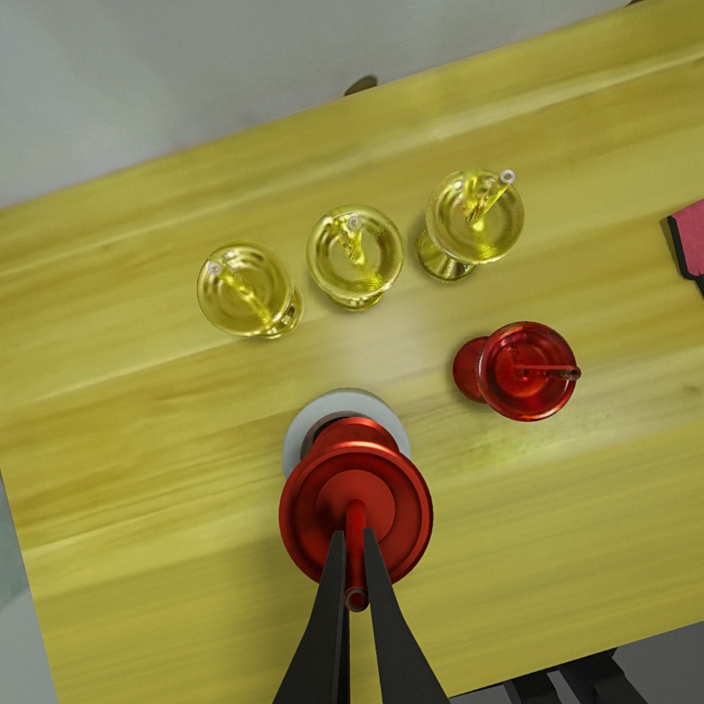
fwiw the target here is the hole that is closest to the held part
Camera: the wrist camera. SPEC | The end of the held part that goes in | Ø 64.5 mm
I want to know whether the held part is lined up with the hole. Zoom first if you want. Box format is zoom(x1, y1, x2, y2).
zoom(210, 280, 530, 600)
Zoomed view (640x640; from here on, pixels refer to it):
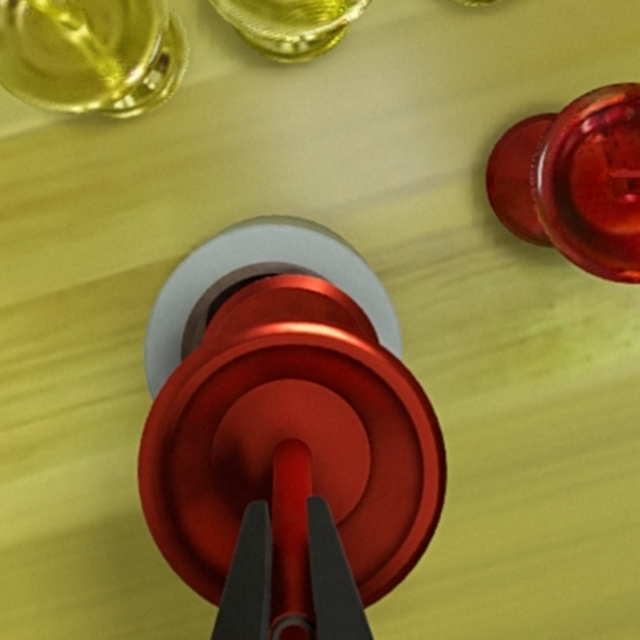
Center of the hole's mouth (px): (273, 354)
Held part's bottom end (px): (290, 365)
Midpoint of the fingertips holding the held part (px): (288, 515)
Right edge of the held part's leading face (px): (382, 372)
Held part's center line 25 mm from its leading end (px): (291, 392)
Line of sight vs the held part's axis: 18.4 deg
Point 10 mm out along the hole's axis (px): (272, 362)
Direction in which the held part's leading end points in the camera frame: [0.01, 0.01, 1.00]
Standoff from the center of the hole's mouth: 34 mm
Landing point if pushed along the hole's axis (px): (291, 339)
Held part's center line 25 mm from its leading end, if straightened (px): (290, 390)
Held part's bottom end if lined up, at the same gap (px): (269, 383)
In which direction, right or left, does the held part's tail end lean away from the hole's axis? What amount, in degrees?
0.7 deg right
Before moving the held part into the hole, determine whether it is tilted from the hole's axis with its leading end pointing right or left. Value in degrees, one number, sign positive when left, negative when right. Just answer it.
0.7
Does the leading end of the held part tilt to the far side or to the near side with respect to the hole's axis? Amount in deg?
1.2 deg to the near side
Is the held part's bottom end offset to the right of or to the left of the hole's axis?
Right
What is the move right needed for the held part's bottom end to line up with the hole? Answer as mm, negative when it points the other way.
-7
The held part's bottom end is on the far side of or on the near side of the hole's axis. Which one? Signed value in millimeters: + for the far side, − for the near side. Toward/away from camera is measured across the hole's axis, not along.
-7
